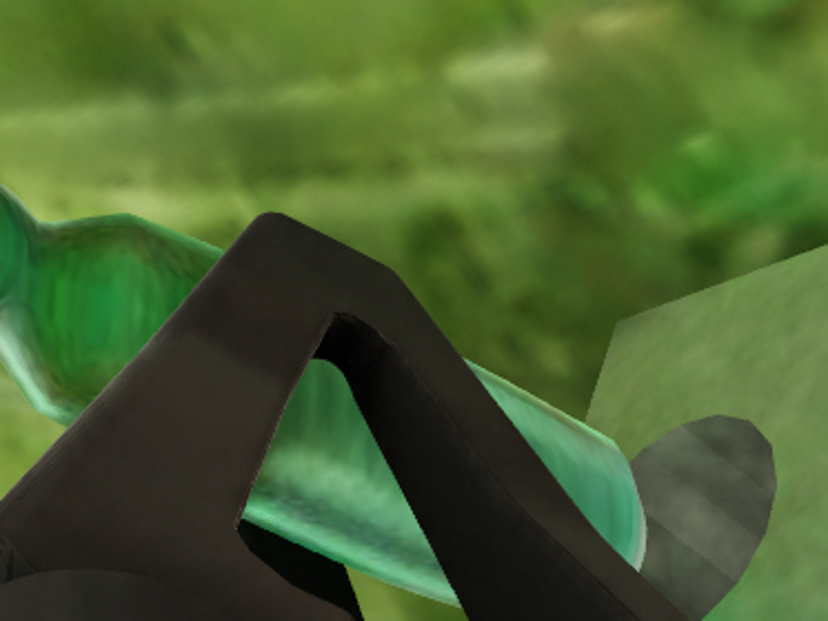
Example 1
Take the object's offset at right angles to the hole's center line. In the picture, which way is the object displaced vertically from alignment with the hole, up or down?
Down
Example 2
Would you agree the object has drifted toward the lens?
Yes
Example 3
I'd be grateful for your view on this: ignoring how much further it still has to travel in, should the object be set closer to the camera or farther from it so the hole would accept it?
farther
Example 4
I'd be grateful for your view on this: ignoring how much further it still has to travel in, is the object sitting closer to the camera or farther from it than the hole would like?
closer
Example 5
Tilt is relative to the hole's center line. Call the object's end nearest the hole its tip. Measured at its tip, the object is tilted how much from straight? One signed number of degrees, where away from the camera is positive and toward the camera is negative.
+2°
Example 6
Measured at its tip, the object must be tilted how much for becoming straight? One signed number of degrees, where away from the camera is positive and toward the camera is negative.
-2°
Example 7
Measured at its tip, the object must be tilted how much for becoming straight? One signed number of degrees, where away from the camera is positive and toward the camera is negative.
-2°
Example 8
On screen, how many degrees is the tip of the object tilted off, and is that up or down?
11°, up
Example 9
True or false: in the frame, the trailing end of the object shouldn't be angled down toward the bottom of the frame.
True
